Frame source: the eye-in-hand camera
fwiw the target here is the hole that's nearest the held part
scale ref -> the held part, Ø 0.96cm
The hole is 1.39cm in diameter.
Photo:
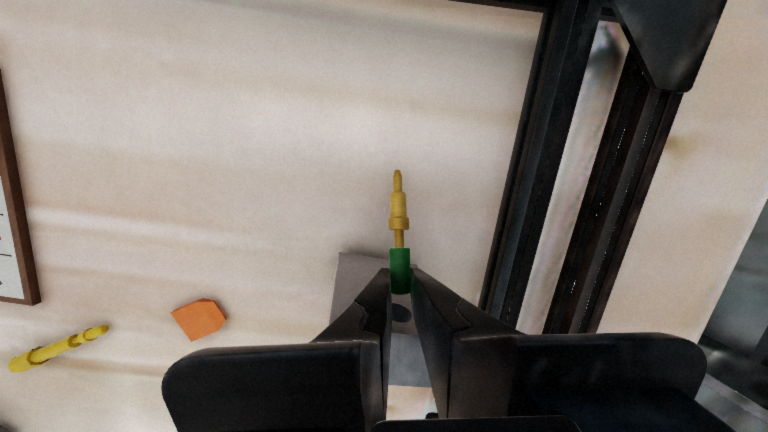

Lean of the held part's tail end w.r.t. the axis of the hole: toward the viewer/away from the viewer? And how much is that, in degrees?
Away, 14.2 degrees

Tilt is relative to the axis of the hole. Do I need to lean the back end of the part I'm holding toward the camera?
Yes.

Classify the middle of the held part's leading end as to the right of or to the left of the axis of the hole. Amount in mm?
Left, 1.2 mm

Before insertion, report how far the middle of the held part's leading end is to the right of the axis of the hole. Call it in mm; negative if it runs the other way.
-1.2

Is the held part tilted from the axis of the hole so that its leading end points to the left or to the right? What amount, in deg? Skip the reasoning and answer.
Right, 17.2 degrees

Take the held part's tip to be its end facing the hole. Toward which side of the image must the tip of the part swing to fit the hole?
Left

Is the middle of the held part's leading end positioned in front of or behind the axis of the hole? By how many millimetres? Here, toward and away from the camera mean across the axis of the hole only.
In front, 2.5 mm

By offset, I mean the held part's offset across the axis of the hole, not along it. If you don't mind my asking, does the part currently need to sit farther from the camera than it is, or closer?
farther

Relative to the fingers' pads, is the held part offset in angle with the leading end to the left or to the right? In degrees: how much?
Left, 0.5 degrees

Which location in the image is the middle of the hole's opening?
[397, 312]

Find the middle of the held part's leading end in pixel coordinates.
[400, 292]

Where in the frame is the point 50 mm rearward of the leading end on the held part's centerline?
[397, 182]

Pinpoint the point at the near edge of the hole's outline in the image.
[395, 321]

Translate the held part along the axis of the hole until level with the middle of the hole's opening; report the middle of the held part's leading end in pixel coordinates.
[394, 314]
